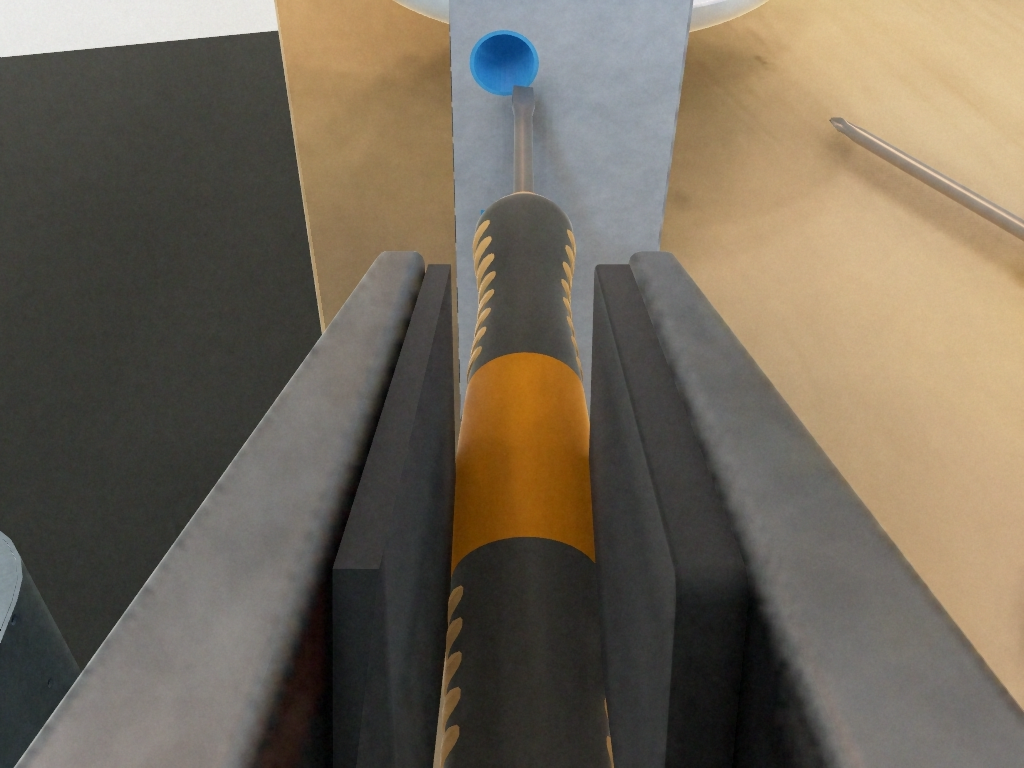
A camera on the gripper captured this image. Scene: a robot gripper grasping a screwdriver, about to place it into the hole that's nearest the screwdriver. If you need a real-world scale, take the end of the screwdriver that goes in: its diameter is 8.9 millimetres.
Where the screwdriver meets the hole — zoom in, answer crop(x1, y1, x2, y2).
crop(420, 0, 640, 220)
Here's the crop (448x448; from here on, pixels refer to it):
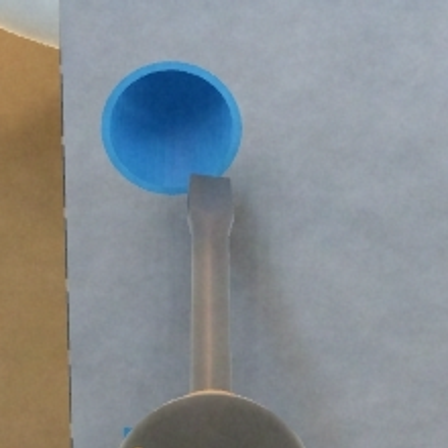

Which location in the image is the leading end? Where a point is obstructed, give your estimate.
(209, 179)

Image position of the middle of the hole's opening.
(171, 129)

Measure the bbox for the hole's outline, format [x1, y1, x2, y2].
[109, 69, 233, 187]

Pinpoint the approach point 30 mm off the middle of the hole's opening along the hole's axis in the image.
(163, 329)

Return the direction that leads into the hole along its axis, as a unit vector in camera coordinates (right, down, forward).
[0.01, -0.68, 0.73]

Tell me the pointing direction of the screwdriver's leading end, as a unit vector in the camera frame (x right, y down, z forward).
[0.00, -0.67, 0.74]

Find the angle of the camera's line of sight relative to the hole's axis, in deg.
26°

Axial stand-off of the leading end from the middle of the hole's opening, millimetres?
3.3 mm

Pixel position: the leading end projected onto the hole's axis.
(170, 148)

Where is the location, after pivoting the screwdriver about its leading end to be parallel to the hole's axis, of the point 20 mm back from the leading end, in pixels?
(208, 311)

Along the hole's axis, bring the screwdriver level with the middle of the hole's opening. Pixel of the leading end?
(210, 160)

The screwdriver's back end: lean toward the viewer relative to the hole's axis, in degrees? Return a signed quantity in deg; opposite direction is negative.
1

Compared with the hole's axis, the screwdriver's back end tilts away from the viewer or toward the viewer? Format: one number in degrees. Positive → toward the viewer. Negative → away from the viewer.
1

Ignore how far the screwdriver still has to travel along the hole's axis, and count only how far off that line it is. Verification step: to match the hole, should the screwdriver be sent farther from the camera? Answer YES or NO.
NO

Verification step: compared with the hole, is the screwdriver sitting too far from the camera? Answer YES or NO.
YES
